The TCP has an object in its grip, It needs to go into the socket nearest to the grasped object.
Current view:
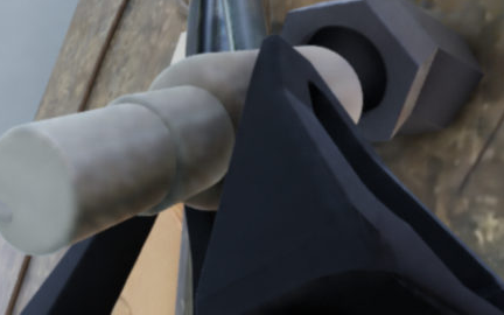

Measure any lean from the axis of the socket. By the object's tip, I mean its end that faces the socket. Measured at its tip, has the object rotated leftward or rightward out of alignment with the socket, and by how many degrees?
Leftward, 2°

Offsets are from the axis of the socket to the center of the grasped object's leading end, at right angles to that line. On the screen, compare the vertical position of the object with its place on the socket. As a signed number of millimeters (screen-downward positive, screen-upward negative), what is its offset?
+5.0 mm

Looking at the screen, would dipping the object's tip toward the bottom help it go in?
No

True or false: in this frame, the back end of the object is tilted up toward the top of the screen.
True

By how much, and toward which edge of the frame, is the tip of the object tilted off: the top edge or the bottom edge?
9° toward the bottom edge

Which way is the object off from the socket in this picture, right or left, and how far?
Left, 3.6 mm
